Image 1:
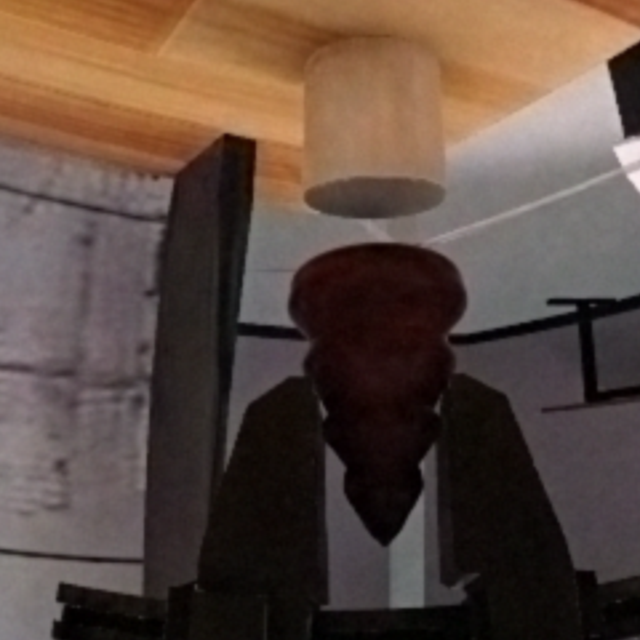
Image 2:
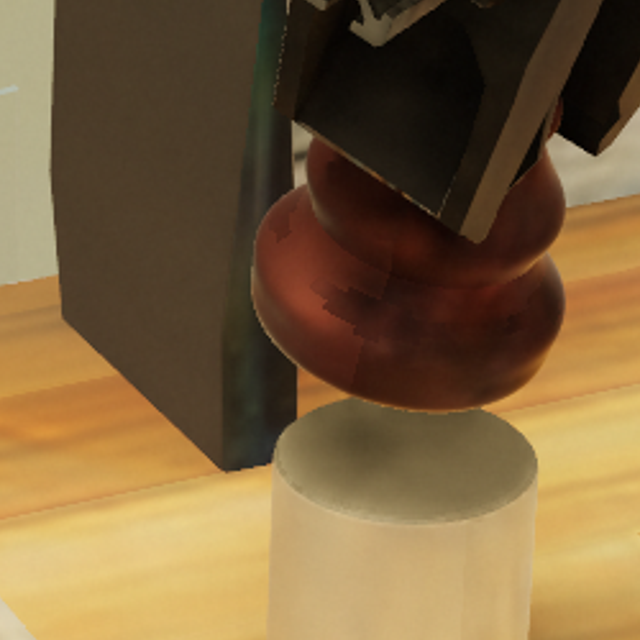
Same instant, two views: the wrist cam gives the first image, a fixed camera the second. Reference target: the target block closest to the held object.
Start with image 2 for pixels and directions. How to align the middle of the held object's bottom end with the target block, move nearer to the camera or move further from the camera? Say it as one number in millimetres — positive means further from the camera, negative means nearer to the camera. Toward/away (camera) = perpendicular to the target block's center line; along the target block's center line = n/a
-1.2
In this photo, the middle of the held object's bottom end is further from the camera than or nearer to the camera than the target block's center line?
further
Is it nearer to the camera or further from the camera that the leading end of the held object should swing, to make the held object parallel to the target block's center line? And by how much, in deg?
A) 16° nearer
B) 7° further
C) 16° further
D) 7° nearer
D
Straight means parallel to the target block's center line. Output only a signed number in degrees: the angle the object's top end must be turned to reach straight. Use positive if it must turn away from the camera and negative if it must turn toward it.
7
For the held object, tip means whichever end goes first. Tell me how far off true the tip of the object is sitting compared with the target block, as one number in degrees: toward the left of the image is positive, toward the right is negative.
11°
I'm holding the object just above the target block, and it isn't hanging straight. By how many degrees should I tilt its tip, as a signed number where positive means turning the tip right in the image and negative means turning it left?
11°
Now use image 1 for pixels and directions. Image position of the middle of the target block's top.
(375, 201)
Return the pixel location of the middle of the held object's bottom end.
(376, 270)
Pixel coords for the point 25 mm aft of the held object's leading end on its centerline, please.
(380, 395)
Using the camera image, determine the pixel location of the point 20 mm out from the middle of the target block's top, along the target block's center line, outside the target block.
(377, 301)
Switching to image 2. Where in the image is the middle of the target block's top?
(406, 453)
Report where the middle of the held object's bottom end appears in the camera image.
(393, 336)
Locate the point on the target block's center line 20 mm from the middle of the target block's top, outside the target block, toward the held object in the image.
(414, 287)
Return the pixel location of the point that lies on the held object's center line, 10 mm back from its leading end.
(414, 260)
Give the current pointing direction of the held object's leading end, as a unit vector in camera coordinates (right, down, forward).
[-0.23, 0.79, 0.57]
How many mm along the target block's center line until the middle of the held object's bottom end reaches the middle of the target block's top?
13.5 mm
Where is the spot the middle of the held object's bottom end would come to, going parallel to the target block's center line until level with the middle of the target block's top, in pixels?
(387, 447)
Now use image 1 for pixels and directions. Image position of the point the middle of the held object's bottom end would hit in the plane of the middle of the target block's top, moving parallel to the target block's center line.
(374, 204)
